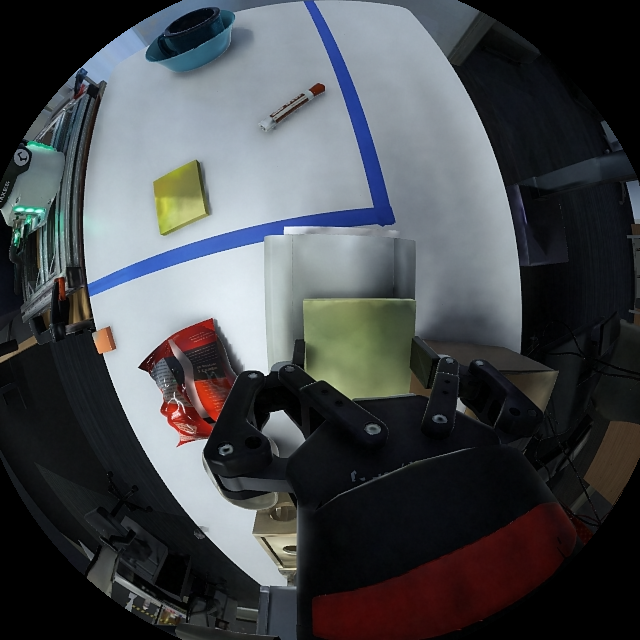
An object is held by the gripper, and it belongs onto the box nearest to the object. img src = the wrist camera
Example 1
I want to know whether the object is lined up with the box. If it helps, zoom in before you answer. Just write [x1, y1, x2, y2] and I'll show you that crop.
[250, 120, 590, 460]
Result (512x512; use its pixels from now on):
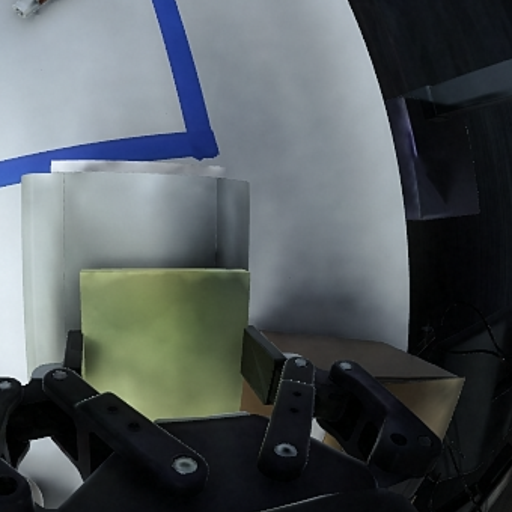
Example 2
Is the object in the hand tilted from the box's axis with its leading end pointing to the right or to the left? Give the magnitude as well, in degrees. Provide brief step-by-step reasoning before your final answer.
Leading end at (164, 348)
10 mm back along its center line: (168, 355)
If it were straight, that would be at (168, 355)
The difference has a component of 0.3 px to the left
At about 2.17 px/mm, that's 0.3 / 2.17 = 0.1 mm
Its rear end leans asin(0.1 / 10) = 1° that way, so its leading end points to the right
=> Right, 1 degree
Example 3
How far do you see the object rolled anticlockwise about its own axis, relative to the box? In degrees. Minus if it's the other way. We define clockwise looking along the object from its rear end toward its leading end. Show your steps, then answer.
Across its leading end, its midline runs from (82, 350) to (239, 345)
Matched to the box, that would run from (82, 349) to (239, 346)
So it's rolled about 1° anticlockwise
=> 1
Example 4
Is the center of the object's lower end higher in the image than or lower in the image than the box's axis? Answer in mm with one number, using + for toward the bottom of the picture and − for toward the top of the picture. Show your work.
Leading end at (164, 348), box at (140, 288)
Gap along the axis ≈ 4.5 mm
Pushed straight on, it lands at (162, 345)
Its miss has a component of 58.3 px toward the bottom of the picture
Scale that way ≈ 2.05 px/mm
Offset = 58.3 / 2.05 = 28.4 mm
=> 28.4
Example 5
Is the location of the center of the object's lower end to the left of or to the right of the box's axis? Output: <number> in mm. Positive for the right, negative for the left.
11.6
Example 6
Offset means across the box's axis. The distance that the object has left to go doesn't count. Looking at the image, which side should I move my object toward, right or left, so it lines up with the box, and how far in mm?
Left, 11.6 mm
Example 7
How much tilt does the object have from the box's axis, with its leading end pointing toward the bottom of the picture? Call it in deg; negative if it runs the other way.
0
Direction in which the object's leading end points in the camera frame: [-0.03, -0.17, 0.98]
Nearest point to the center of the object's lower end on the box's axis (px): (141, 289)
